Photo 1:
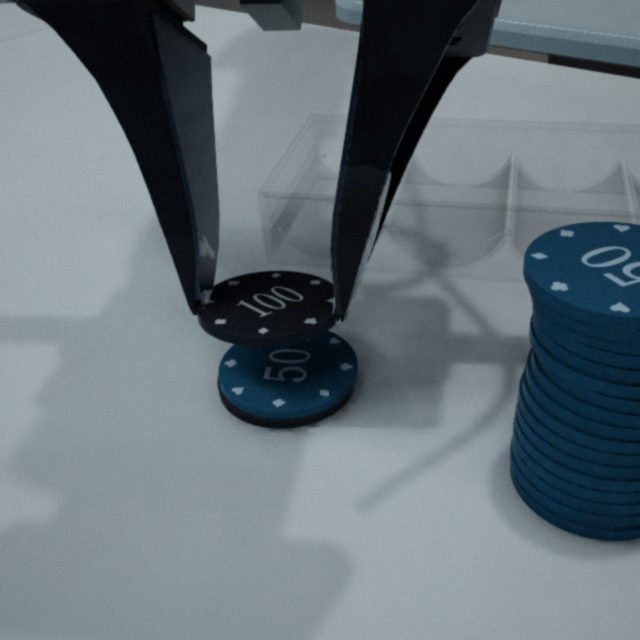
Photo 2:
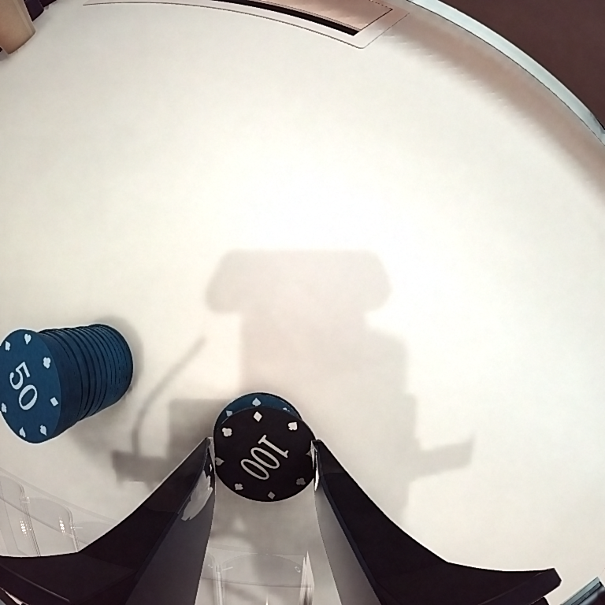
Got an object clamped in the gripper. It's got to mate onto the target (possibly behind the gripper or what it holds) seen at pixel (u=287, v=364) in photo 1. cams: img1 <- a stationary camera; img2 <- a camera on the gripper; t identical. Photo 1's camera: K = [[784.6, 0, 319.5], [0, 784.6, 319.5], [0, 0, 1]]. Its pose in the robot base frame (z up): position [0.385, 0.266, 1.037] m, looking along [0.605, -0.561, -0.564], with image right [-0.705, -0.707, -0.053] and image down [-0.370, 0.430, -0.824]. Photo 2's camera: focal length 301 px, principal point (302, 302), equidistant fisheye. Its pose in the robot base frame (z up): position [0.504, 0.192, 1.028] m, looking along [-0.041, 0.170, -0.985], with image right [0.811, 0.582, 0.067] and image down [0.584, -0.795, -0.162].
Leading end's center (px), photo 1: (270, 310)
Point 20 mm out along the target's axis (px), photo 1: (282, 304)
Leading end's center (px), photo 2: (265, 455)
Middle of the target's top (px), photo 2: (258, 439)
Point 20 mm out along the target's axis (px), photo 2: (254, 455)
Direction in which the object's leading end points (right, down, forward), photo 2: [-0.07, 0.05, 1.00]
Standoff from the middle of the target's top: 0.017 m
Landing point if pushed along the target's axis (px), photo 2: (267, 441)
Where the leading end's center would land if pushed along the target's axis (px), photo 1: (276, 362)

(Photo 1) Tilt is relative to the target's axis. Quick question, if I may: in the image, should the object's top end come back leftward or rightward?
It should come back 2° leftward.

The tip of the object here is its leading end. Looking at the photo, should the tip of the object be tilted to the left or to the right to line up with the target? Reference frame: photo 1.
To the right.

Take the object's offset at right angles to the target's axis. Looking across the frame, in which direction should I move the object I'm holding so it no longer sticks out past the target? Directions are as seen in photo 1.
To the right.

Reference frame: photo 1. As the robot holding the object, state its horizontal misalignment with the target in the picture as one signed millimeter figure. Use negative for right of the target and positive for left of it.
+3 mm

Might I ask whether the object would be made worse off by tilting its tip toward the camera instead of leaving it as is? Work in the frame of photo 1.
Yes

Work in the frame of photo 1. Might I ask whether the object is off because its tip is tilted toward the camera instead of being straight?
Yes

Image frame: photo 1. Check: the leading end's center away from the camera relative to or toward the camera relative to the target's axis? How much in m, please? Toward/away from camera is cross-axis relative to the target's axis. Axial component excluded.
Away, 0.002 m

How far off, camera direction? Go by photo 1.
2 mm too far from the camera.
